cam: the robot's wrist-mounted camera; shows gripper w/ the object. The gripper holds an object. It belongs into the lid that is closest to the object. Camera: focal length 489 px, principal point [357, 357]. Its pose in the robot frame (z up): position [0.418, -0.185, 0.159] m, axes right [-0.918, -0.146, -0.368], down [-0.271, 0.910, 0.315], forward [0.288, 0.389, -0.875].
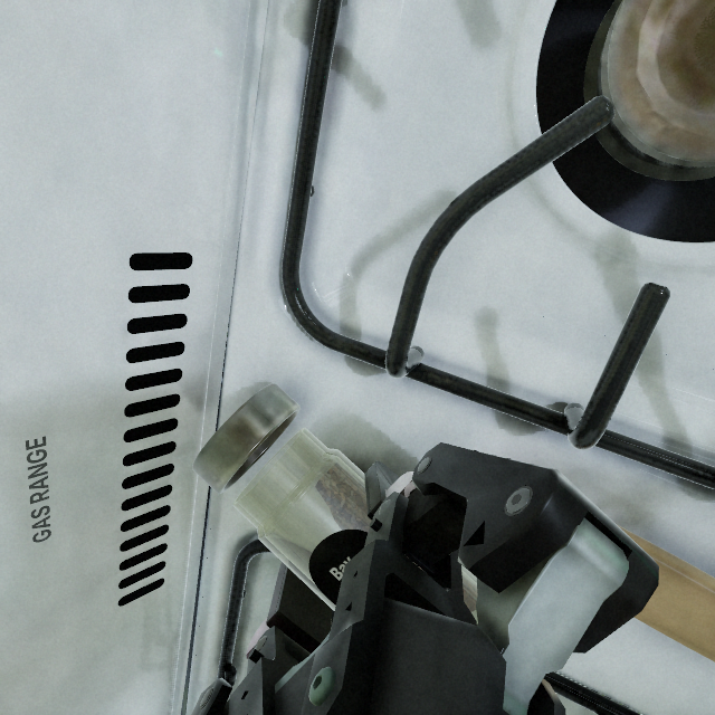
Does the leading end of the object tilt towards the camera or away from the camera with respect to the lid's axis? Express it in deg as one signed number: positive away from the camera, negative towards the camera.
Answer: 1

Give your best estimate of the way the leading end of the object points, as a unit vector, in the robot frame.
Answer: [0.89, -0.46, -0.01]

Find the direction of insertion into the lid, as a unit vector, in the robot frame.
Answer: [0.88, -0.47, 0.01]

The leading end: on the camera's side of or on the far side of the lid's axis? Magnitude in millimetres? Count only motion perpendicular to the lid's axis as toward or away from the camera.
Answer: Hard to tell from this view: somewhere between 17 mm to the camera's side and 4 mm to the far side. I'd look again from closer, or from another side.

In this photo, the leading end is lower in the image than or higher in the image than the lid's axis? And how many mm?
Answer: lower, 2 mm

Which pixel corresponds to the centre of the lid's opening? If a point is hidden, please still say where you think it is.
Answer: [262, 449]

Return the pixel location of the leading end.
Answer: [269, 465]

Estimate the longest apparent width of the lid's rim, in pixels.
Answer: 106 px

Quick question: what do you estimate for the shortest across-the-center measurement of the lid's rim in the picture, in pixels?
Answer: 9 px

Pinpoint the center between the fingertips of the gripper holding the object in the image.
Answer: [349, 523]

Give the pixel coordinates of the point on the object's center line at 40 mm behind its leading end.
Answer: [349, 539]

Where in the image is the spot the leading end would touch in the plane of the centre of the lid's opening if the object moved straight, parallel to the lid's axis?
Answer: [257, 454]

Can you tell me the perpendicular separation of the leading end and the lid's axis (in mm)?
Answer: 3 mm
